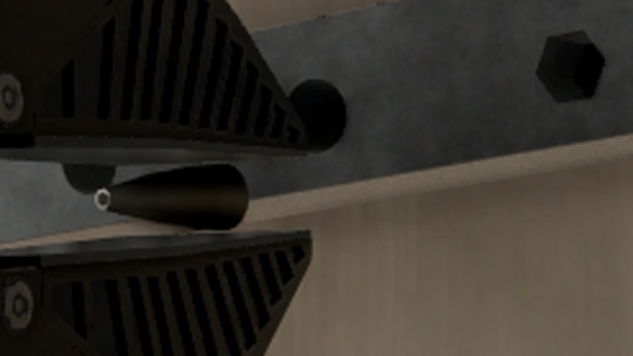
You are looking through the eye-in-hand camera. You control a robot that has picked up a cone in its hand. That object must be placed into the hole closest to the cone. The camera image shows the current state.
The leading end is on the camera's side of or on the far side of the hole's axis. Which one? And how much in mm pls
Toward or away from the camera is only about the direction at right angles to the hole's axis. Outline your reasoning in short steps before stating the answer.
Leading end at (223, 197), hole at (314, 116)
Gap along the axis ≈ 15.4 mm
Pushed straight in, it lands at (294, 197)
Its miss has a component of 17.6 px away from the camera
Scale that way ≈ 5.71 px/mm
Offset = 17.6 / 5.71 = 3.1 mm
So: Far side, 3.1 mm
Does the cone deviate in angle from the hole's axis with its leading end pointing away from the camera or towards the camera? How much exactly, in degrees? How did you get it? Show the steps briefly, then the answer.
Leading end at (223, 197)
20 mm back along its center line: (103, 199)
If it were straight, that would be at (113, 197)
The difference has a component of 10.6 px away from the camera
At about 6.38 px/mm, that's 10.6 / 6.38 = 1.7 mm
Its rear end leans asin(1.7 / 20) = 5° that way, so its leading end points towards the camera
So: Towards, 5°
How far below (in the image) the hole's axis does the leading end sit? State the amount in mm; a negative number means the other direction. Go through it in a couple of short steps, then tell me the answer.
Leading end at (223, 197), hole at (314, 116)
Gap along the axis ≈ 15.4 mm
Pushed straight in, it lands at (294, 197)
Its miss has a component of 81.8 px down in the image
Scale that way ≈ 6.79 px/mm
Offset = 81.8 / 6.79 = 12.0 mm
So: 12.0
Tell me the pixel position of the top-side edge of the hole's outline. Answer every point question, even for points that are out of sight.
(316, 78)
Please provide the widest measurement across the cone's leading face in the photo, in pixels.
67 px
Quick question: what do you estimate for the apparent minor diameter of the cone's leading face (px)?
51 px
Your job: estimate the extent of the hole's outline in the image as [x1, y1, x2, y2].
[283, 78, 346, 153]
